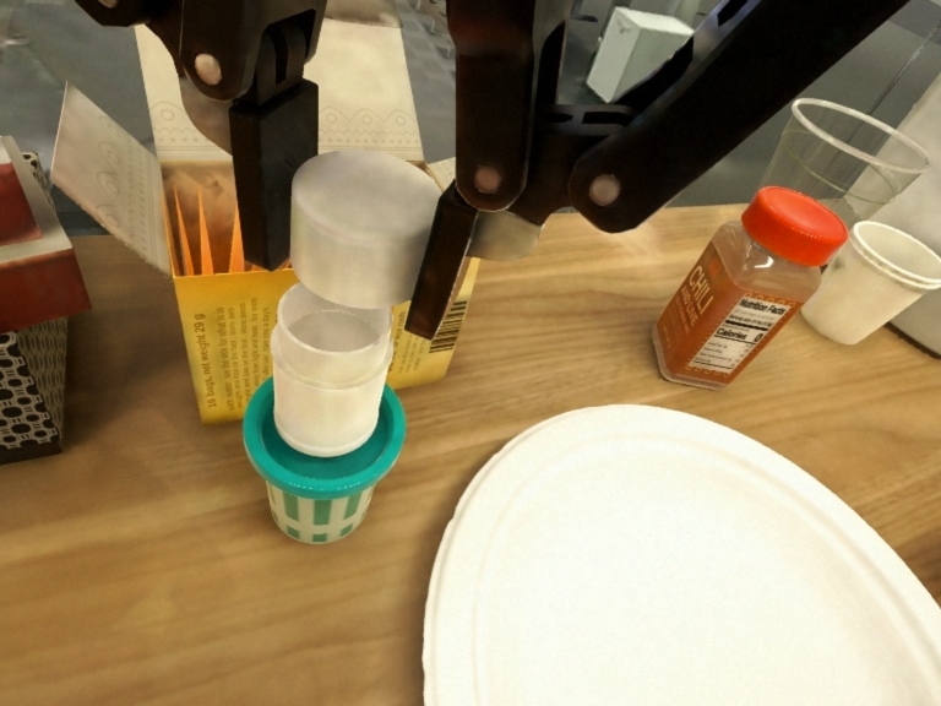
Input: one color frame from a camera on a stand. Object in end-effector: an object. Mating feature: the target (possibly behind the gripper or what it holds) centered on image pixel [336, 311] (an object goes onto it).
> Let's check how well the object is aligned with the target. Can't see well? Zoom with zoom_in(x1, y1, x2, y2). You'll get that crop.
zoom_in(240, 90, 550, 400)
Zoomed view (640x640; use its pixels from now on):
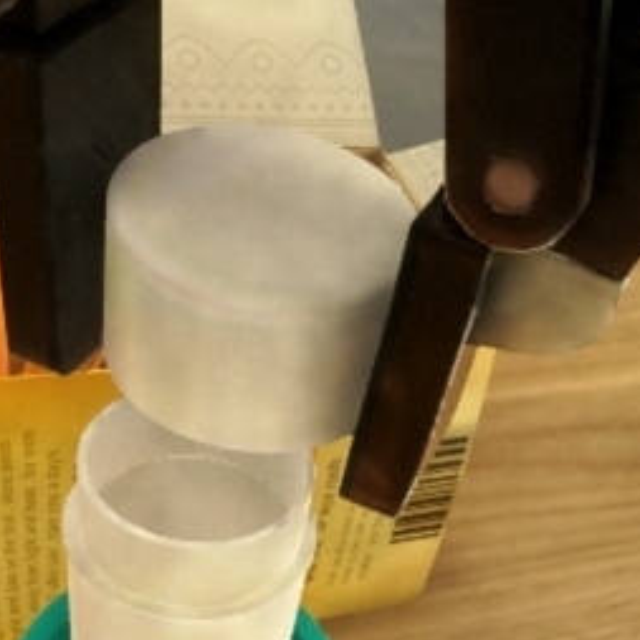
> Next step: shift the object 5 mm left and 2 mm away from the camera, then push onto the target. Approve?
Yes. It's already straight, so go ahead.
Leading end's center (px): x=252, y=353
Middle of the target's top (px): x=199, y=458
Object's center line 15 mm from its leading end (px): x=266, y=243
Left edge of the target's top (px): x=76, y=445
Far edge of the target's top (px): x=207, y=382
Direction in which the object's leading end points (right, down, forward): [-0.24, 0.65, 0.72]
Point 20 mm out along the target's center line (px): x=208, y=334
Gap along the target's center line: 20 mm
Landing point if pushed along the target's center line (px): x=238, y=472
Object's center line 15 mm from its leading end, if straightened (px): x=265, y=242
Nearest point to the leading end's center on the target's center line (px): x=208, y=337
